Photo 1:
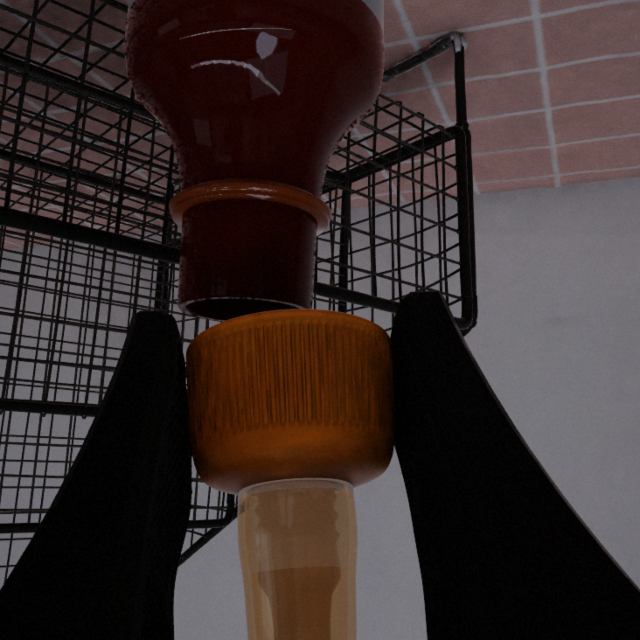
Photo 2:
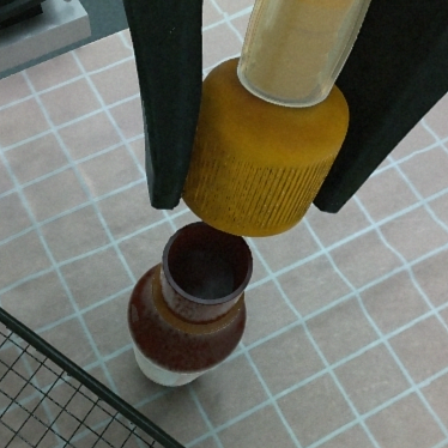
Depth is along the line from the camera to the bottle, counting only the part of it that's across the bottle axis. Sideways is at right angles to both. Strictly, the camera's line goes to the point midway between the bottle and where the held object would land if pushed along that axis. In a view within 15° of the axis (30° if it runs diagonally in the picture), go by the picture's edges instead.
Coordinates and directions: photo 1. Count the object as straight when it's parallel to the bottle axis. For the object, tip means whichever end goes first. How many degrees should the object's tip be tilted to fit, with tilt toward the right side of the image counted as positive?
5°
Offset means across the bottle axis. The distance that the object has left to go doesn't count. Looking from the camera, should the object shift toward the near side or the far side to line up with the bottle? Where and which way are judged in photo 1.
Far side
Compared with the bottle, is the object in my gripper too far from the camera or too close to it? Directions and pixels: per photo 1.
It's too close to the camera.
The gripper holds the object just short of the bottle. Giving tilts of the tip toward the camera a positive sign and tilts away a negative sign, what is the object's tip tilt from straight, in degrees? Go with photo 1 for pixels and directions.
-13°
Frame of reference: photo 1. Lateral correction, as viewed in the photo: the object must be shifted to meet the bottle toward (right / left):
Left
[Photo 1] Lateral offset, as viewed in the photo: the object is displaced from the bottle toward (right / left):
Right
